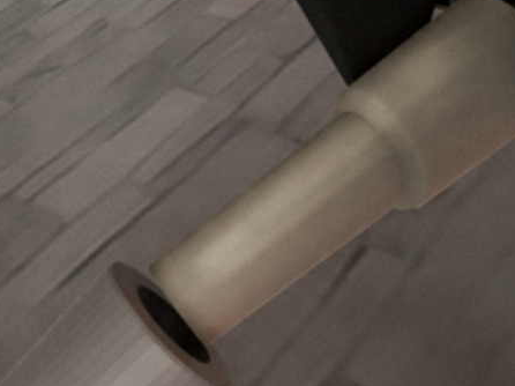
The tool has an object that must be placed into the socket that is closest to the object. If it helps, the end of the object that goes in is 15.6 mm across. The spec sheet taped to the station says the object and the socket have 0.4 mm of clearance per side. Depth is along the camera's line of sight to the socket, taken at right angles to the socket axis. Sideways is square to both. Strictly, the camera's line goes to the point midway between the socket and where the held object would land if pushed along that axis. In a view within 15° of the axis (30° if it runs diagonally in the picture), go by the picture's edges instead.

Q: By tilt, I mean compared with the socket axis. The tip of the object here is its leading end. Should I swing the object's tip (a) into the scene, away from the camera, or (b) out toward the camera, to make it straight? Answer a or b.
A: a
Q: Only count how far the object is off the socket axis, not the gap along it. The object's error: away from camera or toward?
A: Away from the camera.
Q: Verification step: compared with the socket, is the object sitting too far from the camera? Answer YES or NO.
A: YES
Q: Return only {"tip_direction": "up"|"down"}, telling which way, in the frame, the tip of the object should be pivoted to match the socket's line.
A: {"tip_direction": "down"}
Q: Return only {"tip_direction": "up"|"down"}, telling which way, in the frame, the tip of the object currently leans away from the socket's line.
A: {"tip_direction": "up"}
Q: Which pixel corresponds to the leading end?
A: (176, 307)
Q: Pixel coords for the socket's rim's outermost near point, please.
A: (165, 333)
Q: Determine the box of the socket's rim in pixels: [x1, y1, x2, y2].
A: [136, 285, 210, 364]
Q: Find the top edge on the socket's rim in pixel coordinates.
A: (138, 285)
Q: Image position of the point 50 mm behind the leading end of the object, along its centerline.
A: (453, 94)
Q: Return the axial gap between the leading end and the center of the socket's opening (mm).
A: 1.7 mm
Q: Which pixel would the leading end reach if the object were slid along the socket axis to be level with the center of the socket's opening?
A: (169, 314)
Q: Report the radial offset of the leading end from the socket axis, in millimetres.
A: 2.5 mm
